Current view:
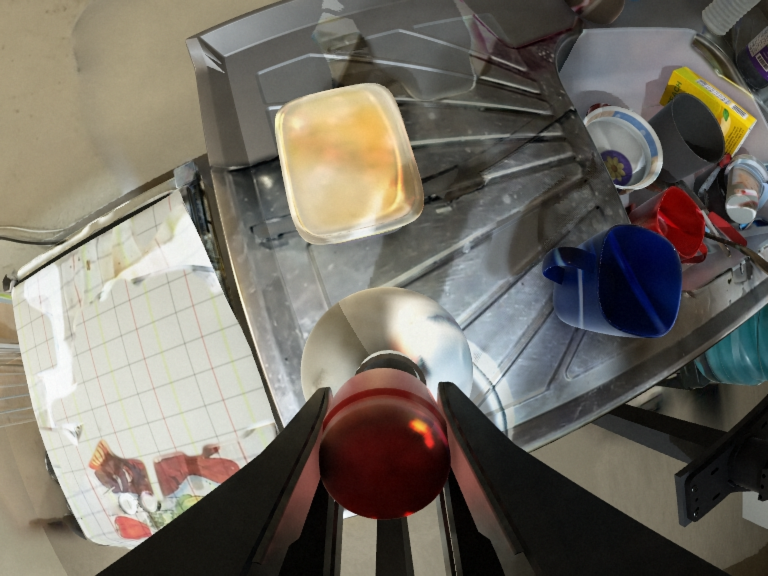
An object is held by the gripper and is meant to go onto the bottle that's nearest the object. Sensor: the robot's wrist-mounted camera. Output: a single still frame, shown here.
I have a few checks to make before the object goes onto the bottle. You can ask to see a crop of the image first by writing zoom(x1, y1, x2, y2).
zoom(310, 350, 480, 520)
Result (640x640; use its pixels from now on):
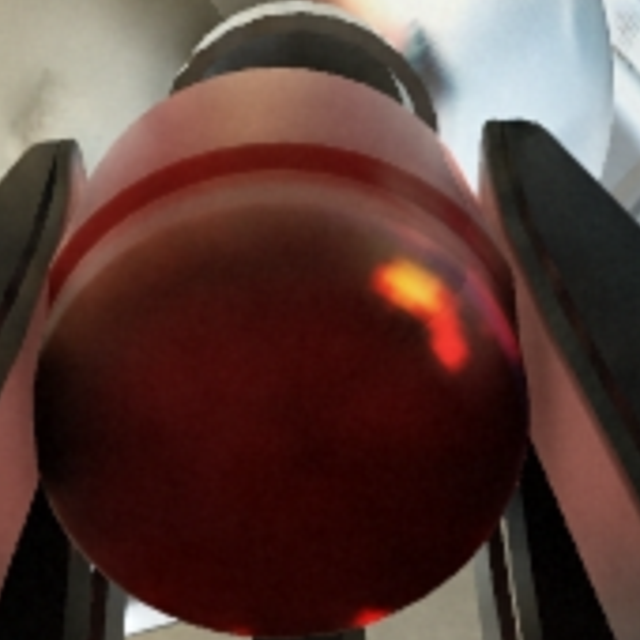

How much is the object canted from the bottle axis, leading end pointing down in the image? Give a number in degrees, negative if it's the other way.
-5.6

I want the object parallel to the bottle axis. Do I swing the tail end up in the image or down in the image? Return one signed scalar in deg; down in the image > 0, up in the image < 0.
-5.6

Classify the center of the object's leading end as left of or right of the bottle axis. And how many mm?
left, 2 mm

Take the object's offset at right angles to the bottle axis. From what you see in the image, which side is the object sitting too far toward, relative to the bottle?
The left

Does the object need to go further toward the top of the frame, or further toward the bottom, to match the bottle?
Further toward the top

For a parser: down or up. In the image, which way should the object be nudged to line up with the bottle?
up

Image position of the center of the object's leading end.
[278, 260]

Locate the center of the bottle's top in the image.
[298, 152]

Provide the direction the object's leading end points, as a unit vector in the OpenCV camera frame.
[-0.01, 0.01, 1.00]

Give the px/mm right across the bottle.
12.8

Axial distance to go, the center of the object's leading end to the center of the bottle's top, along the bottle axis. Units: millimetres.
Unclear when looking along the axis: roughly 7 to 20 mm. A look from the side would help.

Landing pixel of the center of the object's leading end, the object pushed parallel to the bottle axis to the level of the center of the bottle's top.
[277, 216]
